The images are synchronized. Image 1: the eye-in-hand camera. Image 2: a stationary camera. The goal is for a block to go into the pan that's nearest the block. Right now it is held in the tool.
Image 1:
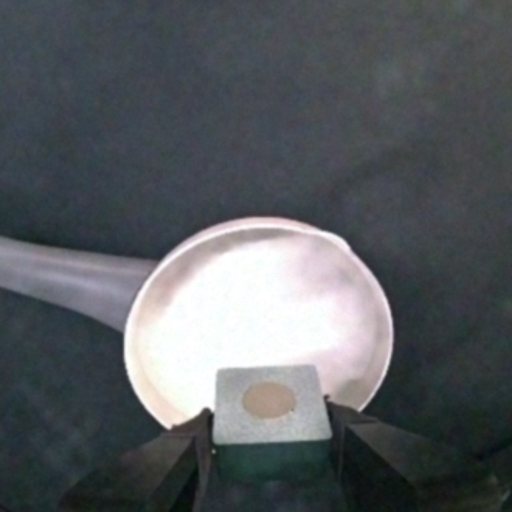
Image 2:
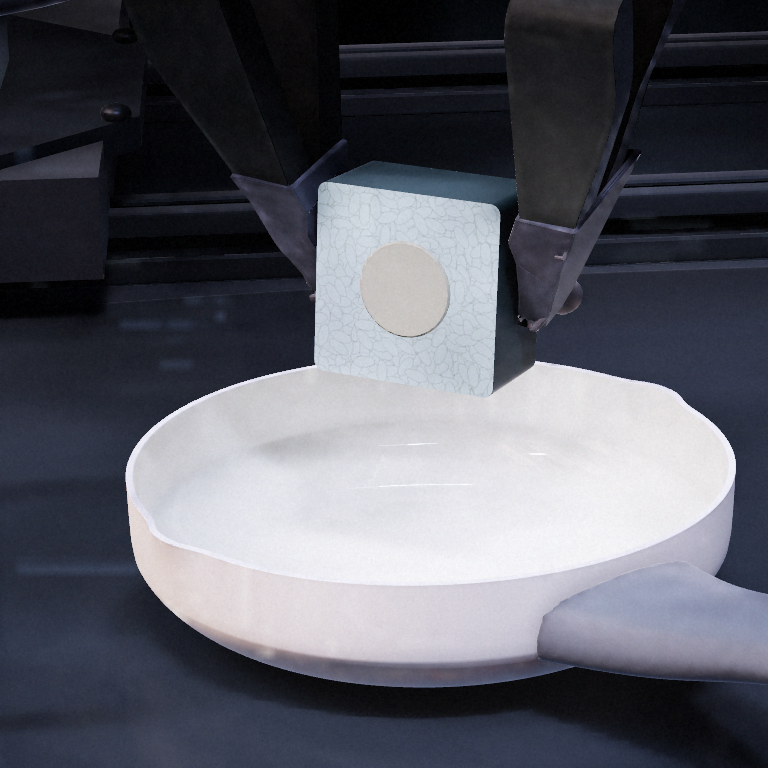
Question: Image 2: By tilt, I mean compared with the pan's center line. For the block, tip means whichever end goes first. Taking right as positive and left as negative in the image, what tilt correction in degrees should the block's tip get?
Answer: 3°
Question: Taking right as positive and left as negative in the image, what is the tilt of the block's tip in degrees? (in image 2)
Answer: -3°
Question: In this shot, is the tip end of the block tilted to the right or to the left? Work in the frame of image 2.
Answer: It's tilted to the left.
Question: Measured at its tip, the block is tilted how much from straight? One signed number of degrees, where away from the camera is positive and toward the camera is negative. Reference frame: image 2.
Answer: -3°
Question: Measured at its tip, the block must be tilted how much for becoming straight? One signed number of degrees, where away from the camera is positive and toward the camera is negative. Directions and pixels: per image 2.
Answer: +3°
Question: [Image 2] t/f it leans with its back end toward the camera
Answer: false
